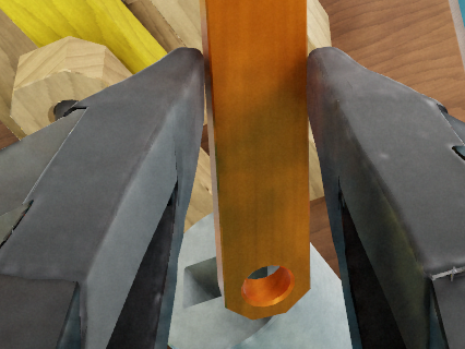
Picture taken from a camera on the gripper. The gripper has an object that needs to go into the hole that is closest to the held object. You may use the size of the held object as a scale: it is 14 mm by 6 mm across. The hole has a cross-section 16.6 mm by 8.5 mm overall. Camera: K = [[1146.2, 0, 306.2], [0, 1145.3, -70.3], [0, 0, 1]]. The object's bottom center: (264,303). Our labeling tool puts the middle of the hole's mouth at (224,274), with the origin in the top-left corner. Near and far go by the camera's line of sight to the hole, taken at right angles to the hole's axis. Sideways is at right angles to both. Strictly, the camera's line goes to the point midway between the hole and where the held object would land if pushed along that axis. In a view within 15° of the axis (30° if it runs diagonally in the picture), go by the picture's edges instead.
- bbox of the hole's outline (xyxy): [182, 239, 267, 309]
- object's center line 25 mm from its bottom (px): (260,186)
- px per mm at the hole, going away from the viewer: 4.2
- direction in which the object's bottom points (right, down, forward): [0.01, 0.87, 0.49]
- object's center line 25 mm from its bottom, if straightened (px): (189,219)
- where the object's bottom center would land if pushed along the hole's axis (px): (275,315)
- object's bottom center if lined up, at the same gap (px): (214,262)
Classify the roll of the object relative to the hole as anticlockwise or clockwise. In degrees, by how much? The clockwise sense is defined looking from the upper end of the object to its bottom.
15° anticlockwise
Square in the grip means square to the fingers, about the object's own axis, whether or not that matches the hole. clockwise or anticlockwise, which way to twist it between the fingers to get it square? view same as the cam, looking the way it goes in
clockwise
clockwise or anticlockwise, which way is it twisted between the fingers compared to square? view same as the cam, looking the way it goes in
anticlockwise
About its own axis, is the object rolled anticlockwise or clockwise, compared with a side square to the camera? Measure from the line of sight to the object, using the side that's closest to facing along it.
anticlockwise
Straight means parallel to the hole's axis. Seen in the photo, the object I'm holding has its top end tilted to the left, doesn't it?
No
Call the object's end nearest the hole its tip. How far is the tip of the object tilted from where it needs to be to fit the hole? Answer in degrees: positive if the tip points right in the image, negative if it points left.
-26°
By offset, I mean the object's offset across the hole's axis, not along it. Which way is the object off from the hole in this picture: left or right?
right
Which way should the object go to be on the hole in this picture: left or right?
left
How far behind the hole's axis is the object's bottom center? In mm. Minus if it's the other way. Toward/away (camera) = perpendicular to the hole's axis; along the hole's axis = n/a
-14.6
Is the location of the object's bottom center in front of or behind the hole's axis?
in front
